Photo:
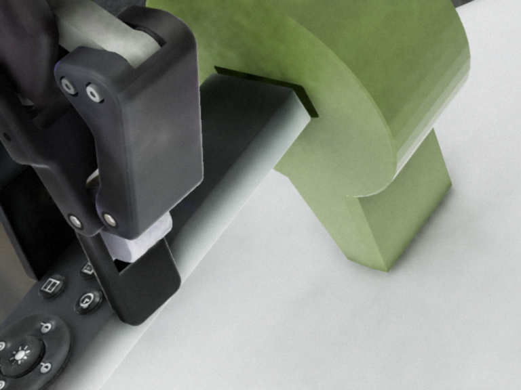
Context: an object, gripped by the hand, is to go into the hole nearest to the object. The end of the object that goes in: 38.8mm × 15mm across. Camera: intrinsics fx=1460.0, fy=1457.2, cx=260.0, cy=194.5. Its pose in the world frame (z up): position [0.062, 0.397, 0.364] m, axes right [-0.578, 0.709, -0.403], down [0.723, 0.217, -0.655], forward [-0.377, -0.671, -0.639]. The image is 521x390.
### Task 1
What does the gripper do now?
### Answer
Turn the object 3° clockwise, as seen from its tail end. Then slide it straight in.
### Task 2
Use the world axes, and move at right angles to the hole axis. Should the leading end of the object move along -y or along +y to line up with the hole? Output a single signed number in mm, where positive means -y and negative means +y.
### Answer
0
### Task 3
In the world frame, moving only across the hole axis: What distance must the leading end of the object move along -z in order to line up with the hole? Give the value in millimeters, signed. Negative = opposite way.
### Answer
0
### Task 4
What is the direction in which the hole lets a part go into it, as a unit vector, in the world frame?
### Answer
[-1.00, 0.00, 0.00]
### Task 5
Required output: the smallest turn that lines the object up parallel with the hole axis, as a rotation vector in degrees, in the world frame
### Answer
[0, -1, 0]
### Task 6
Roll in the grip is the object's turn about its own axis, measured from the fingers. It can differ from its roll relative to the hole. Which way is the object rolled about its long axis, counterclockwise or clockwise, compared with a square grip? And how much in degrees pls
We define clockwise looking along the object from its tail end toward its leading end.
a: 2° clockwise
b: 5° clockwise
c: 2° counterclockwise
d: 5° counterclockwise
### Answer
d
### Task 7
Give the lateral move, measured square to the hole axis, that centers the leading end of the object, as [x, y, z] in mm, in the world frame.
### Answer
[0.0, 0.1, -0.5]
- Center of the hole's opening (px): [266, 92]
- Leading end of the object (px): [262, 95]
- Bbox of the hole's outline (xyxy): [213, 65, 321, 121]
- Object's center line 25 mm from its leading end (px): [215, 152]
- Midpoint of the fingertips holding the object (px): [108, 284]
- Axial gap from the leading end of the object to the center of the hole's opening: 2 mm
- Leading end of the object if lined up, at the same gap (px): [263, 96]
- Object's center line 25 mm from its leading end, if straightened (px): [215, 151]
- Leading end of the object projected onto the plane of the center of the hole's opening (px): [265, 91]
